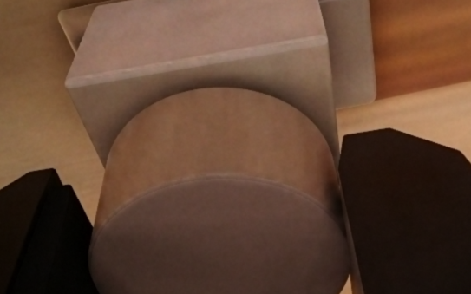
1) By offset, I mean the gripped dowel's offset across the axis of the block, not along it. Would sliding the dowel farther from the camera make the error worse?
Yes
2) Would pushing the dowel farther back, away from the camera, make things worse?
Yes
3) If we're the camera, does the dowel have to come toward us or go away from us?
toward us
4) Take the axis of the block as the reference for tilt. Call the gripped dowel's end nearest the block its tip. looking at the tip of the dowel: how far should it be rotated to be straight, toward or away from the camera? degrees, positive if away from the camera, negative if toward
-3°
